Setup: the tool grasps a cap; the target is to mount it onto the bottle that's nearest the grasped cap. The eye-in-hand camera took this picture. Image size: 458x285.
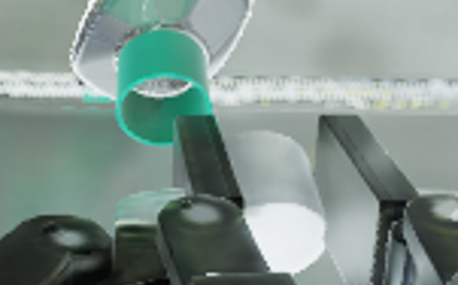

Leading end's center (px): (248, 173)
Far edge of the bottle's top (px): (168, 146)
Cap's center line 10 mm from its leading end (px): (258, 211)
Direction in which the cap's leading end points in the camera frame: [-0.06, -0.68, 0.73]
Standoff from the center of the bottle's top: 17.6 mm
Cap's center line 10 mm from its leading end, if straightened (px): (254, 210)
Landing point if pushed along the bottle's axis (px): (239, 114)
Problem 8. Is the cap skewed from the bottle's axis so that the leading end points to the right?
No
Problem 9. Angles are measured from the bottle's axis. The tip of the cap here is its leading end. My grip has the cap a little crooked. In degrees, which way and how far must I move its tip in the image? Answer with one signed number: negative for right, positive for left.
-4.4°
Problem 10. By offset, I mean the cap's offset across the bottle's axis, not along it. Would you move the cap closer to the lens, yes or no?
Yes
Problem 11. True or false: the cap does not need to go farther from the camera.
True
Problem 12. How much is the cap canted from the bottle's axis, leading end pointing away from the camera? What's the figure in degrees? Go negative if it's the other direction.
-2.9
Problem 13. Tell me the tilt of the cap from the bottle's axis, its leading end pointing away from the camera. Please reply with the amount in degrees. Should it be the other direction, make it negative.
-2.9
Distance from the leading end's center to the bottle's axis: 16.0 mm
